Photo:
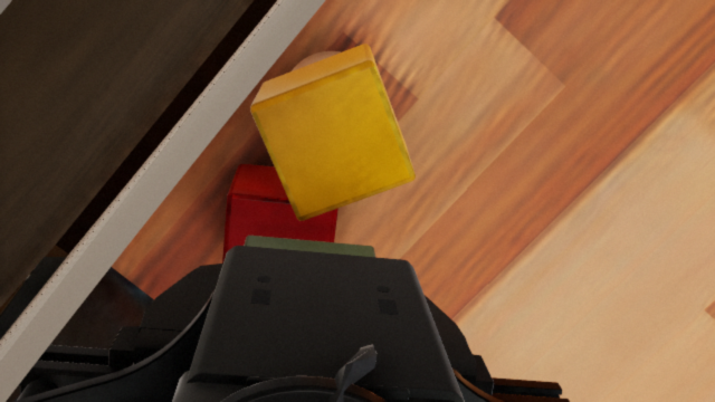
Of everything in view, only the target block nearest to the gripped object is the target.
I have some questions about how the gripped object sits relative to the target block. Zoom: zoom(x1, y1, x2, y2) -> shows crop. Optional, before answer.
zoom(150, 90, 430, 370)
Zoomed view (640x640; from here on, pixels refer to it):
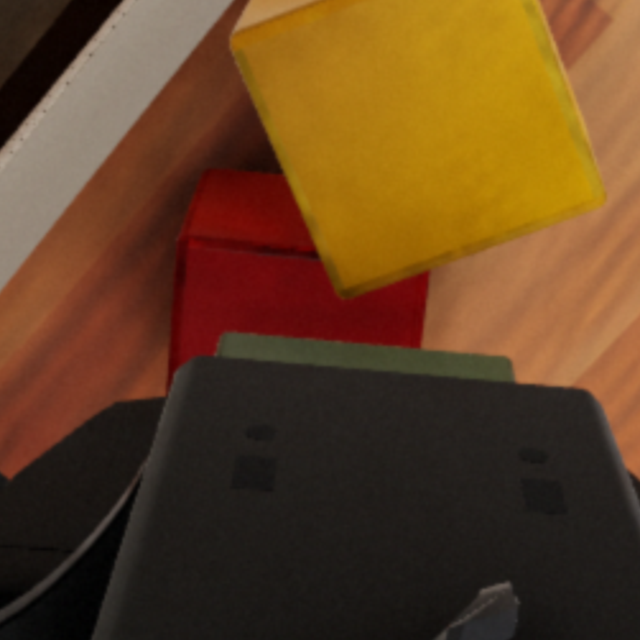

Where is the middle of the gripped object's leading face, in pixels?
(354, 474)

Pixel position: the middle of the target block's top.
(293, 364)

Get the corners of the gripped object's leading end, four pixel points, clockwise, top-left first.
(219, 328), (514, 354), (481, 611), (201, 590)

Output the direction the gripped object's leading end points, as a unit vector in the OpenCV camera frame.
[-0.04, -0.33, 0.94]

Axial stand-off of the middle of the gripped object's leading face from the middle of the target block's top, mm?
33 mm

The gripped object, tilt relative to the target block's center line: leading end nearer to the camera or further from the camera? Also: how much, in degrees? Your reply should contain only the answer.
0 deg

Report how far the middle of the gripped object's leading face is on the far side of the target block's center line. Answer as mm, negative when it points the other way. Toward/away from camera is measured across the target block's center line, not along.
-3

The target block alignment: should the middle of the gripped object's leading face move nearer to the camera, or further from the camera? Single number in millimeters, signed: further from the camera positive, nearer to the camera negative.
3

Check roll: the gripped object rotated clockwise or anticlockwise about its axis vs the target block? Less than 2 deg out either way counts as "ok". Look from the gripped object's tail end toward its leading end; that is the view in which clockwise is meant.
ok

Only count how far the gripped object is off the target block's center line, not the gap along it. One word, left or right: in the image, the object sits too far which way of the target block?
right

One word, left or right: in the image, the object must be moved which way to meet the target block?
left
